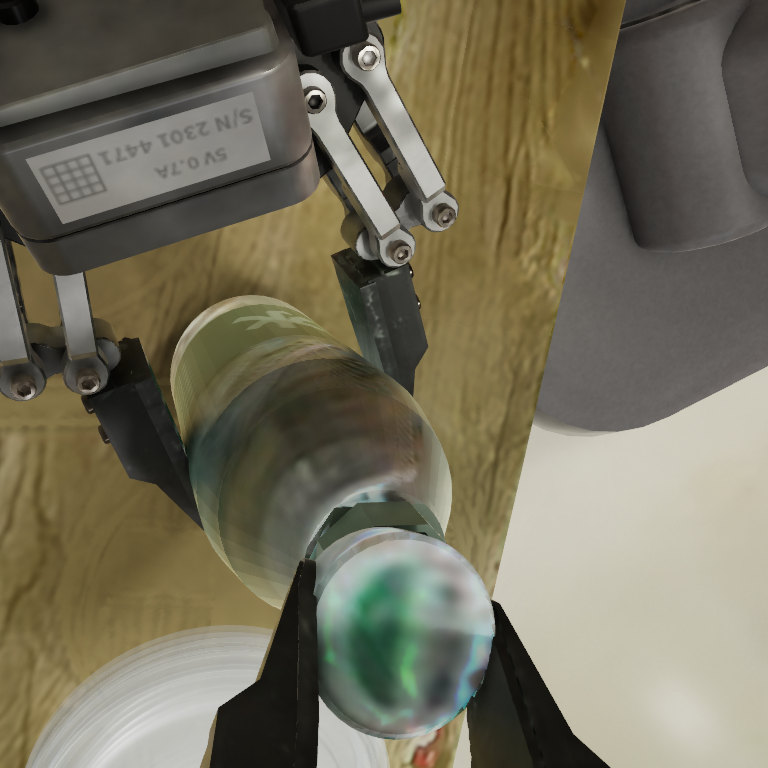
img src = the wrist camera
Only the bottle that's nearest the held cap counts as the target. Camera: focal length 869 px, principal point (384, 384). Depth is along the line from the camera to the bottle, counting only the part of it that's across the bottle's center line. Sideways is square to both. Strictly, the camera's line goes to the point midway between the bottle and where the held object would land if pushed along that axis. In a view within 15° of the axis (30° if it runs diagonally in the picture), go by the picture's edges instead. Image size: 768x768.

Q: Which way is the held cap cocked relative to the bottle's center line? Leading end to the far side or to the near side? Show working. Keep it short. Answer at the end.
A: Leading end at (381, 619)
10 mm back along its center line: (396, 631)
If it were straight, that would be at (399, 650)
The difference has a component of 16.1 px to the near side
At about 5.45 px/mm, that's 16.1 / 5.45 = 3.0 mm
Its back end leans asin(3.0 / 10) = 17° that way, so its leading end points to the far side
=> Far side
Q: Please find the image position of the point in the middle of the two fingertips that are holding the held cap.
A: (392, 589)
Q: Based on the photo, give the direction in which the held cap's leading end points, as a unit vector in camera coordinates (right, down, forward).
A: [-0.24, 0.08, 0.97]
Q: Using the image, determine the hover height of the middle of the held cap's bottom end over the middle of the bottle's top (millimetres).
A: 5.5
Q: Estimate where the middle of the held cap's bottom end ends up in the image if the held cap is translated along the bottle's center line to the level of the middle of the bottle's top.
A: (372, 603)
